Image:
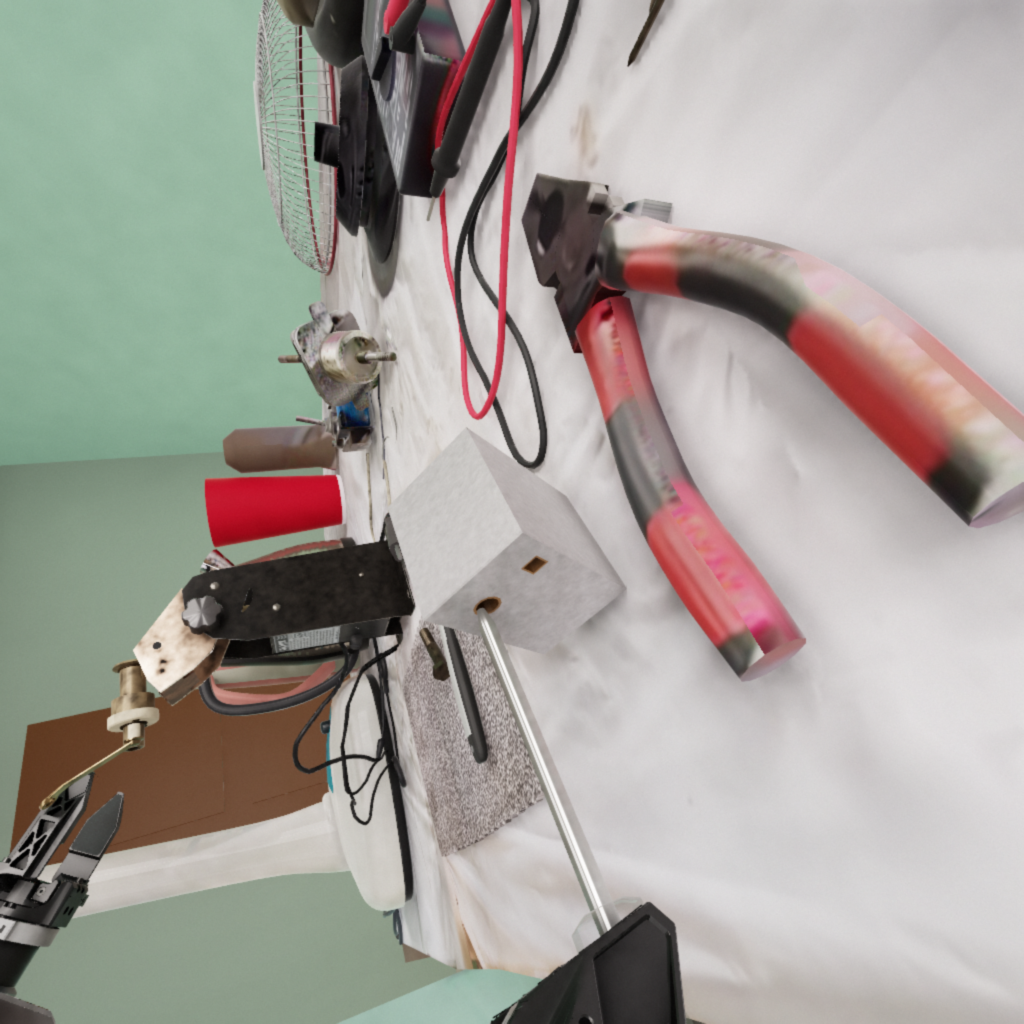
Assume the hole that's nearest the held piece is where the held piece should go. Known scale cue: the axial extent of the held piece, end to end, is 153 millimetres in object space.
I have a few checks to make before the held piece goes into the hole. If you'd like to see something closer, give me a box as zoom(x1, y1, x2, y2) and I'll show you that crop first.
zoom(430, 560, 560, 690)
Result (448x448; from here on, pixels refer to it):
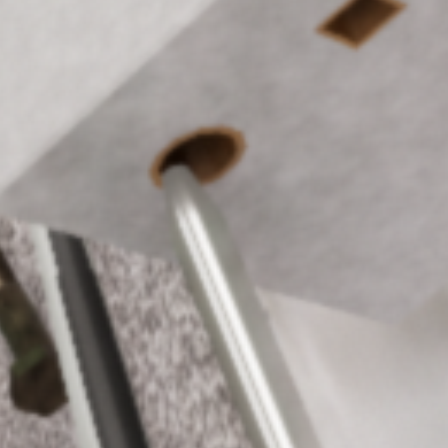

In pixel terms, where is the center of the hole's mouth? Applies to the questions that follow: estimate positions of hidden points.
(198, 159)

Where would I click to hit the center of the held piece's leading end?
(175, 173)

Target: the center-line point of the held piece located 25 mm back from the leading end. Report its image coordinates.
(281, 434)

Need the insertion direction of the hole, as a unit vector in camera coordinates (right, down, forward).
[-0.36, -0.67, 0.64]

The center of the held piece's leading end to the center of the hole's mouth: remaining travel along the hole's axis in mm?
2.4 mm

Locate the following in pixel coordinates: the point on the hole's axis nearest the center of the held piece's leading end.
(207, 181)

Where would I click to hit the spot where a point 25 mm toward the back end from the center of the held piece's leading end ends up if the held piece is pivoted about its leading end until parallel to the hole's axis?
(282, 436)

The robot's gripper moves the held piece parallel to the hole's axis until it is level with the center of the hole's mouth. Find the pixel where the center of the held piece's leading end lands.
(165, 151)

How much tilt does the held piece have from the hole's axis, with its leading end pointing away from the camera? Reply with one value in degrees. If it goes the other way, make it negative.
1

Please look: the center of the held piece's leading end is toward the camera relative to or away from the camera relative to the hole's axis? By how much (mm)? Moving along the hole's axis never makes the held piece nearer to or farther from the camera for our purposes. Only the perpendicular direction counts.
Toward, 3.1 mm

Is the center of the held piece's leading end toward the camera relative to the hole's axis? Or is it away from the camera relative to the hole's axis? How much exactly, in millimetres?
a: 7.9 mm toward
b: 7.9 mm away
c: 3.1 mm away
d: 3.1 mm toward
d
